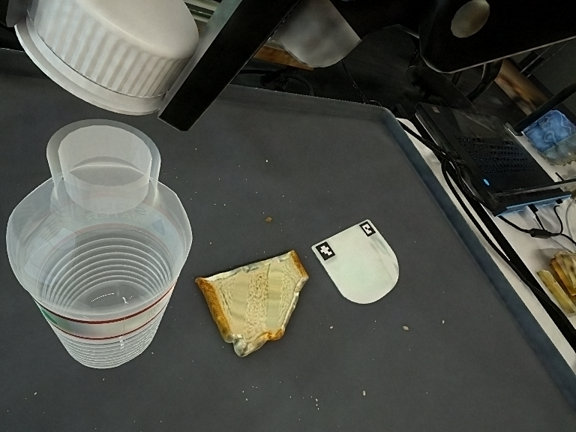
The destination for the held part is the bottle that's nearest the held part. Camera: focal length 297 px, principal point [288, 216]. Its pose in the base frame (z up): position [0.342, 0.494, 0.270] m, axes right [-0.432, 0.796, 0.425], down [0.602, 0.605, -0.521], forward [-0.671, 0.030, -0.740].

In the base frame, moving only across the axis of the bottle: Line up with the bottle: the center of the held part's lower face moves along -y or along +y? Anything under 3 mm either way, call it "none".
none

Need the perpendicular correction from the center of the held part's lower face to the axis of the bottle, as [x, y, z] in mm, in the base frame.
[-0.2, 0.1, 0.0]

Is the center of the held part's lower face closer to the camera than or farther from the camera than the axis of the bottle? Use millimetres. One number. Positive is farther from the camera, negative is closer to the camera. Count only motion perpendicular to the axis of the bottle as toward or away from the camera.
0

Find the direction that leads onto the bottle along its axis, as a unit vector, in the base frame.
[0.00, 0.00, -1.00]

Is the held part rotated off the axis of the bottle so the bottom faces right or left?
left

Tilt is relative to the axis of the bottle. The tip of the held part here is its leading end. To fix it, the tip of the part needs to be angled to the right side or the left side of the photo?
It needs to be angled to the right side.

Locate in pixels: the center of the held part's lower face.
[103, 59]

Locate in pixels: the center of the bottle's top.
[108, 154]

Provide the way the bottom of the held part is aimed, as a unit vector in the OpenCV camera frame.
[-0.70, 0.42, 0.58]

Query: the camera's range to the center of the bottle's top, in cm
9.8 cm

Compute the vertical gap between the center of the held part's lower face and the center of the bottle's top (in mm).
29

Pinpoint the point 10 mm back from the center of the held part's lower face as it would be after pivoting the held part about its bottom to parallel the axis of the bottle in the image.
[101, 8]

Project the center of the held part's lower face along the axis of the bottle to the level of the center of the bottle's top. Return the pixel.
[107, 154]
